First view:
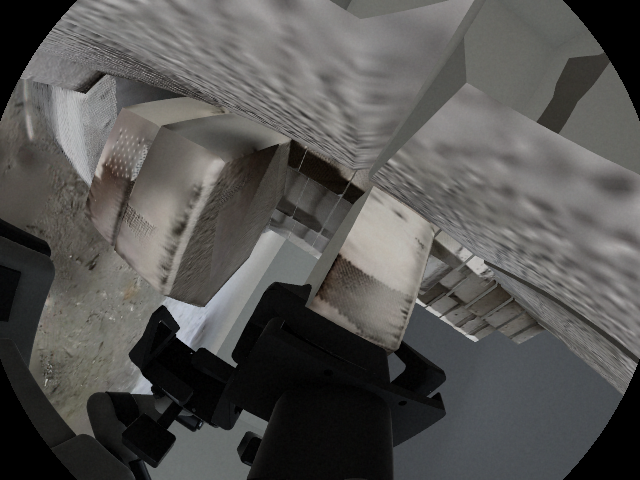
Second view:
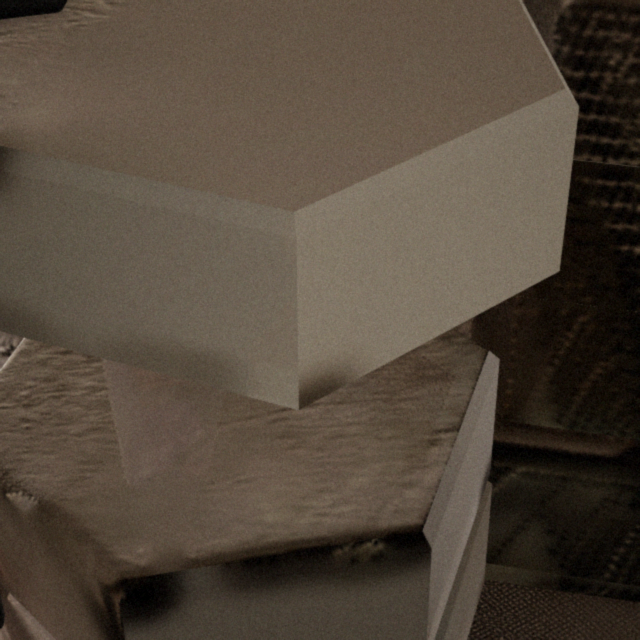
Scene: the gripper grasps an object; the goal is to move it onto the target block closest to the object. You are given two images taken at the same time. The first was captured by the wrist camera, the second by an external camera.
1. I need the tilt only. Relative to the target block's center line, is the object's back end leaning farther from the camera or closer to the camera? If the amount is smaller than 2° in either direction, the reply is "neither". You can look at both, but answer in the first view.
neither

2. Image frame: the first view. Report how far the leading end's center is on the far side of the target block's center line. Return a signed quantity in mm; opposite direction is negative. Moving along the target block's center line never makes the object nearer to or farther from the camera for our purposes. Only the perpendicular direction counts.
14.6
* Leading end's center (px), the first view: (315, 272)
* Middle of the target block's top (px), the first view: (240, 228)
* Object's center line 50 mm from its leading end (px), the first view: (353, 294)
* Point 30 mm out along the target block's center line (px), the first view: (263, 243)
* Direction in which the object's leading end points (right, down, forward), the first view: [-0.86, -0.52, 0.00]
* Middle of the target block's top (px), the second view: (230, 387)
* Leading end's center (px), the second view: (255, 206)
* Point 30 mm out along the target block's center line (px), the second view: (227, 329)
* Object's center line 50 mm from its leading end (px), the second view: (251, 87)
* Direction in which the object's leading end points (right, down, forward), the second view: [0.00, 0.78, 0.63]
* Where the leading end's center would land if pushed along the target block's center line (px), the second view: (262, 397)
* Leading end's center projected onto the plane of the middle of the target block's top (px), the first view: (245, 229)
